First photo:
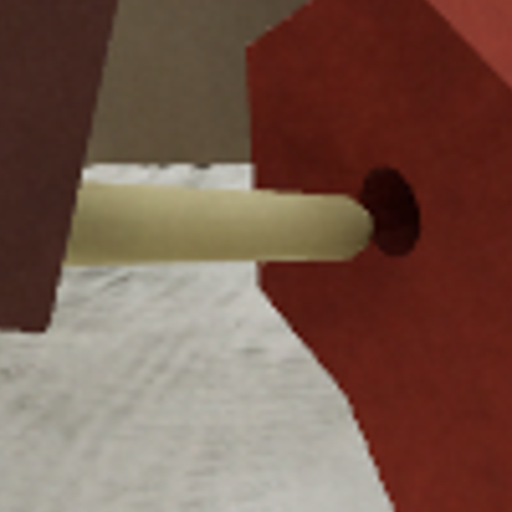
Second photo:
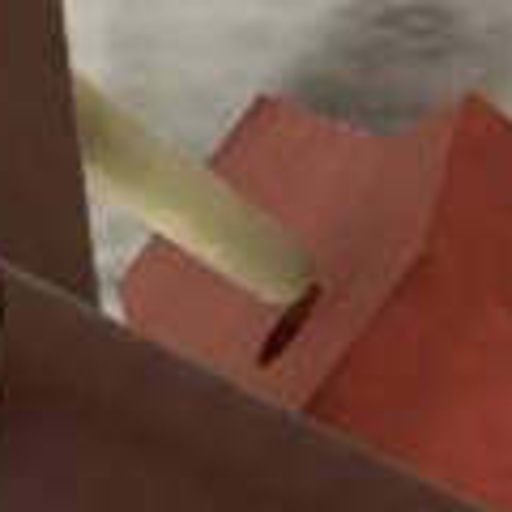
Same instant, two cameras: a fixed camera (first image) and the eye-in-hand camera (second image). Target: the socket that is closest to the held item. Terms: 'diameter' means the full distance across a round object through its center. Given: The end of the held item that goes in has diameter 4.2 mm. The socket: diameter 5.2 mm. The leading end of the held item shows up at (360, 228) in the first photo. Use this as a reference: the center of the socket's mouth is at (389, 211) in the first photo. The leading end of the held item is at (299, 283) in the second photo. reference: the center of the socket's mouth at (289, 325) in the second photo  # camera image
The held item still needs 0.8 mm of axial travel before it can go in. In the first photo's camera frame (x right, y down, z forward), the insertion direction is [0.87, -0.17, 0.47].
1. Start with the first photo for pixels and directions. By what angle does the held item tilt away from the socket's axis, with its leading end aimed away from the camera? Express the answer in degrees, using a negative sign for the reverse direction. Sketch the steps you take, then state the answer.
If it were straight, the held item would be seen about 54° from end-on
It's seen about 57° from end-on
Its back end leans 57 - 54 = 3° away from the camera, so its leading end points towards the camera
Final answer: -3
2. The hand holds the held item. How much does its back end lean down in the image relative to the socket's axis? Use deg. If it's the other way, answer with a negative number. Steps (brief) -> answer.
Leading end at (360, 228)
10 mm back along its center line: (203, 225)
If it were straight, that would be at (213, 265)
The difference has a component of 40.7 px up in the image
At about 18.61 px/mm, that's 40.7 / 18.61 = 2.2 mm
Its back end leans asin(2.2 / 10) = 13° that way, so its leading end points down in the image
Final answer: -13
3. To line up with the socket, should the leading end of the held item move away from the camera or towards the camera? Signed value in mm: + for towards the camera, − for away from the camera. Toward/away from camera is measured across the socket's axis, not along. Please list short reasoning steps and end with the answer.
The first photo: leading end at (360, 228), socket at (389, 211)
The second photo: leading end at (299, 283), socket at (289, 325)
Let g be the gap along the axis, d the offset away from the first photo's camera, and s the offset downward in the first photo
s ≈ 0.5 mm
In the first photo it looks 1.8 mm out along the axis: 0.8 g + 0.6 d = 1.8
In the second photo it looks -2.0 mm across the axis (down is positive): -0.97 d - 0.24 s = -2.0
Solving: g = 0.8 mm, d = 1.9 mm
Final answer: 1.9
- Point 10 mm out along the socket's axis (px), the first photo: (242, 248)
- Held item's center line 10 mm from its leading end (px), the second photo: (148, 176)
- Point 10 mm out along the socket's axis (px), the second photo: (129, 208)
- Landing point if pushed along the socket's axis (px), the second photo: (312, 293)
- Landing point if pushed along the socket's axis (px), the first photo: (371, 225)
